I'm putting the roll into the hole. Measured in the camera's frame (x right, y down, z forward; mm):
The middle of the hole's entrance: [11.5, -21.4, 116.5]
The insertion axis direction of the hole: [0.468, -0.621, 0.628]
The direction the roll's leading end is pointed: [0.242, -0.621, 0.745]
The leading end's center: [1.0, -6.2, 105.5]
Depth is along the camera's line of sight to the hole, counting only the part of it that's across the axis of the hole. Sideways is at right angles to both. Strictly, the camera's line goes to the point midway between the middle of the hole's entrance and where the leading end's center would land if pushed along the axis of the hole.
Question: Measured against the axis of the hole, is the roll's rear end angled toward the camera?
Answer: yes

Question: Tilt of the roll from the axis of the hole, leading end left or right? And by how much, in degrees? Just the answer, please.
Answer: 10.0° left

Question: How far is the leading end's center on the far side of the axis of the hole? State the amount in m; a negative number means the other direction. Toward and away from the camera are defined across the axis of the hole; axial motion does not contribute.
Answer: 0.0030
